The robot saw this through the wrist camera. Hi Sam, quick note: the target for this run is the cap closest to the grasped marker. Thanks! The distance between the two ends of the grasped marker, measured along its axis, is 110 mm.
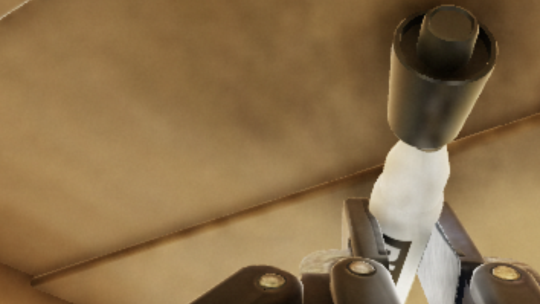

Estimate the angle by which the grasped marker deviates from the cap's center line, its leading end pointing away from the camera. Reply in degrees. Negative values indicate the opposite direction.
4
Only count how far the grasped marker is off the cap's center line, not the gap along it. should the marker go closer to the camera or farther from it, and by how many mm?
farther from the camera, 2 mm
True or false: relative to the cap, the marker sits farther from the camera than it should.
False
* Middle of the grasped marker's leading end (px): (426, 137)
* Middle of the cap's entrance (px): (423, 119)
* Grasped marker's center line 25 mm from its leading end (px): (405, 203)
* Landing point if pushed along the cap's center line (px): (429, 127)
